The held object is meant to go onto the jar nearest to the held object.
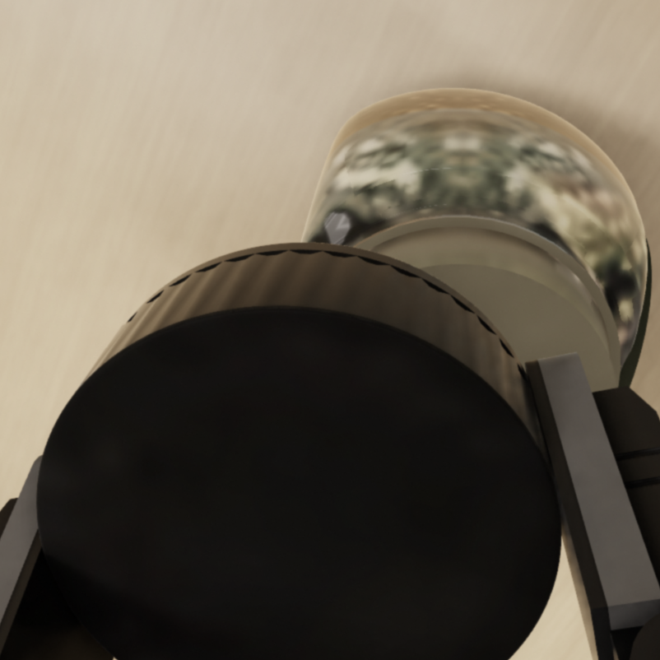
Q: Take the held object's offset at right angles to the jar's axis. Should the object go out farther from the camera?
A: Yes
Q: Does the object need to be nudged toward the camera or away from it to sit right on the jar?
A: Away from it
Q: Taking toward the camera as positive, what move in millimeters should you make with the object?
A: -8.1 mm
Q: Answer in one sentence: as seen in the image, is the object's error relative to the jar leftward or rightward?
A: Its error is leftward.
